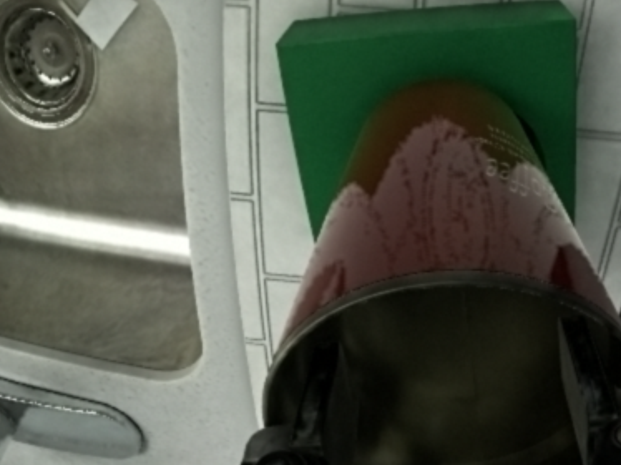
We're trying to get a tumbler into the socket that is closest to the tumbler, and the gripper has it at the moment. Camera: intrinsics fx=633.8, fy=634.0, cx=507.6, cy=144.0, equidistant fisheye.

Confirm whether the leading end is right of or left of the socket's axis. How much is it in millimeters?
Left, 6.3 mm
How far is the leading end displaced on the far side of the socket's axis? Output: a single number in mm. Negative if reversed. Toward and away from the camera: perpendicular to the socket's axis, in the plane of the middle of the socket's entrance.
-11.9
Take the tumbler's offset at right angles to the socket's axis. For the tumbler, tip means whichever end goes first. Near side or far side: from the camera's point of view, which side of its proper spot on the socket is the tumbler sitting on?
Near side
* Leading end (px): (442, 157)
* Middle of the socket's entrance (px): (459, 177)
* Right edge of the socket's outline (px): (546, 170)
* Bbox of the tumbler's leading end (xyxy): [358, 76, 525, 229]
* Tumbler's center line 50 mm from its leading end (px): (445, 221)
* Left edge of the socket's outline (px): (371, 184)
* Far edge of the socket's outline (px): (464, 249)
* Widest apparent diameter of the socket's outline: 175 px
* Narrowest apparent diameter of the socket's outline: 154 px
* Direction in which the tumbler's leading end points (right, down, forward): [-0.11, -0.41, 0.90]
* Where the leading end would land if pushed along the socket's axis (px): (441, 153)
